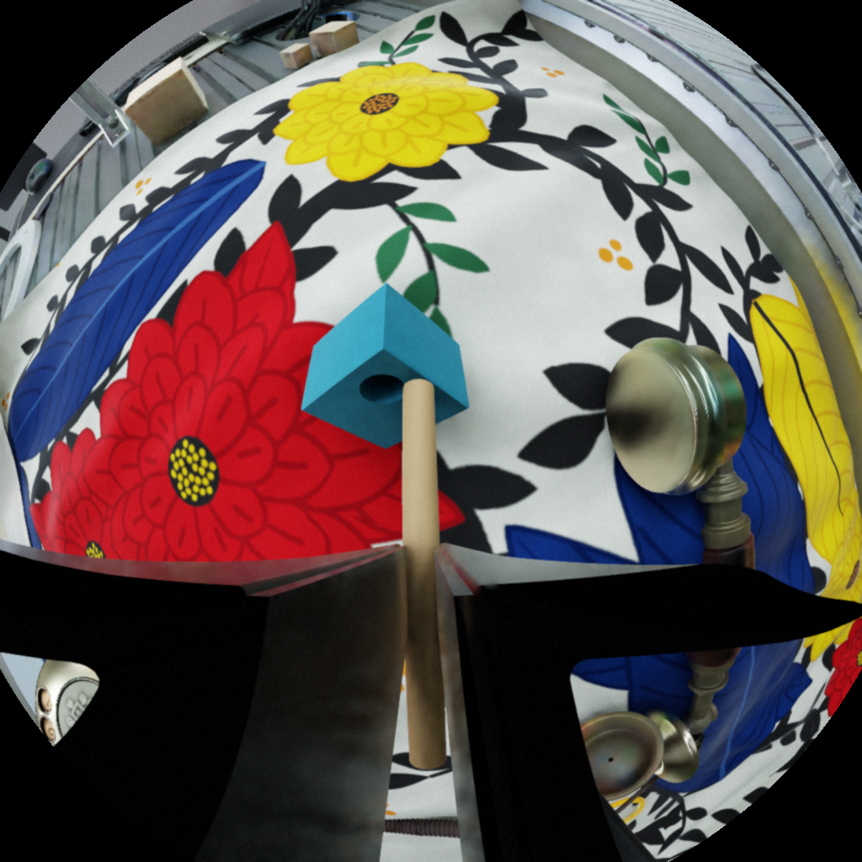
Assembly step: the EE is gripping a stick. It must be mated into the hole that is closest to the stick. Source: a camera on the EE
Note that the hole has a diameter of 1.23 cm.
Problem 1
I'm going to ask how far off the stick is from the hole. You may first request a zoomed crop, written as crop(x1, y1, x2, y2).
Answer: crop(320, 300, 510, 490)
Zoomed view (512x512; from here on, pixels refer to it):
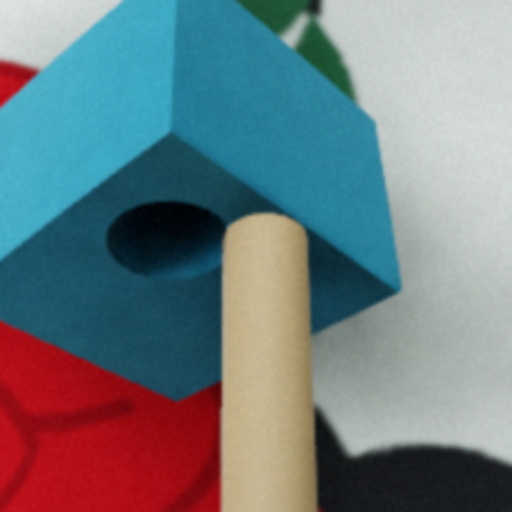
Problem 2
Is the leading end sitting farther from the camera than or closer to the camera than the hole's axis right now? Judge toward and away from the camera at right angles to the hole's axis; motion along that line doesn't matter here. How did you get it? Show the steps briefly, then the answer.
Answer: Leading end at (265, 233), hole at (169, 242)
Gap along the axis ≈ 1.9 mm
Pushed straight in, it lands at (264, 217)
Its miss has a component of 22.8 px closer to the camera
Scale that way ≈ 6.54 px/mm
Offset = 22.8 / 6.54 = 3.5 mm
Final answer: closer
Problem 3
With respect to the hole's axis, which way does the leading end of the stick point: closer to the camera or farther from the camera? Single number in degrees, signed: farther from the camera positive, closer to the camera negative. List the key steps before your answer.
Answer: Leading end at (265, 233)
20 mm back along its center line: (268, 436)
If it were straight, that would be at (276, 426)
The difference has a component of 11.6 px farther from the camera
At about 5.37 px/mm, that's 11.6 / 5.37 = 2.2 mm
Its back end leans asin(2.2 / 20) = 6° that way, so its leading end points closer to the camera
Final answer: -6
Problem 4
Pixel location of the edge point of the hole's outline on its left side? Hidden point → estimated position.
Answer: (106, 244)
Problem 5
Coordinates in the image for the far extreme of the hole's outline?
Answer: (172, 279)
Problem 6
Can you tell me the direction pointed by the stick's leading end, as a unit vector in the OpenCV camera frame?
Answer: [-0.03, -0.91, 0.42]
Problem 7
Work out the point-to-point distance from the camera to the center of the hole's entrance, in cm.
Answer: 8.9 cm
